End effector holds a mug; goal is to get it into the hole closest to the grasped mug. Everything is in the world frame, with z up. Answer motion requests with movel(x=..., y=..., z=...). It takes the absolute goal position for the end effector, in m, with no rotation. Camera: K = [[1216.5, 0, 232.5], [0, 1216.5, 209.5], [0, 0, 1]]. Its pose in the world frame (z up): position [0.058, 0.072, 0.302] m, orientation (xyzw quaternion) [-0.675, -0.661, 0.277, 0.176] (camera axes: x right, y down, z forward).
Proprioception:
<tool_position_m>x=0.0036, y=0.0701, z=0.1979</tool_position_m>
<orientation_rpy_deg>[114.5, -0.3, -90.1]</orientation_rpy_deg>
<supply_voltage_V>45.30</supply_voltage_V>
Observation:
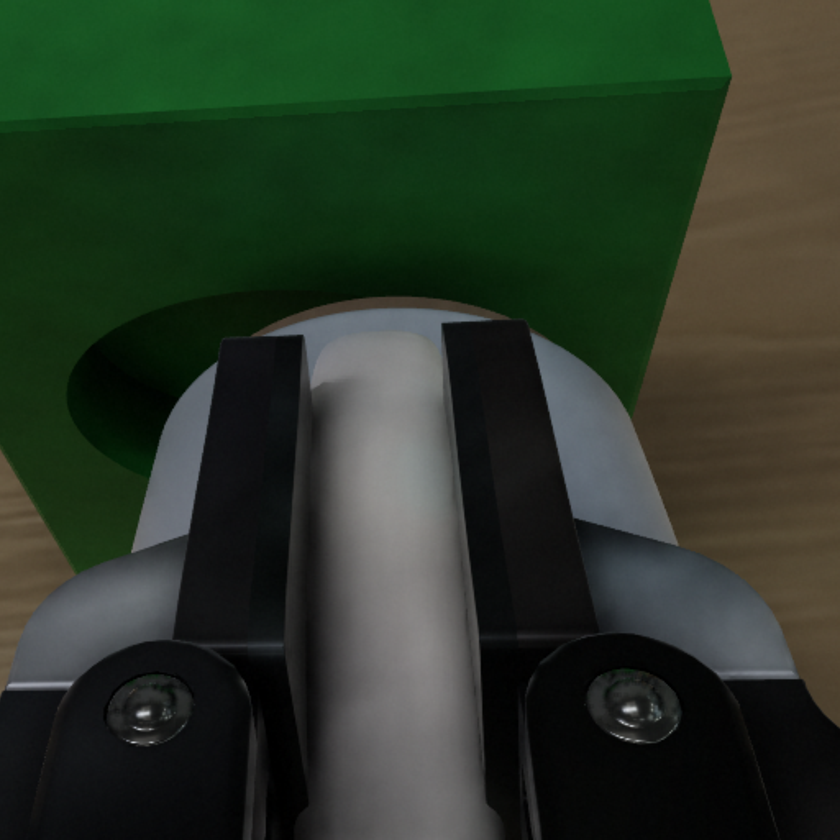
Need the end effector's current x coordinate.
0.0036

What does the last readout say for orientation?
[114.5, -0.3, -90.1]

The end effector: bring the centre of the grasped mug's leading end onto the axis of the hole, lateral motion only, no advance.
movel(x=0.0036, y=0.0504, z=0.1849)
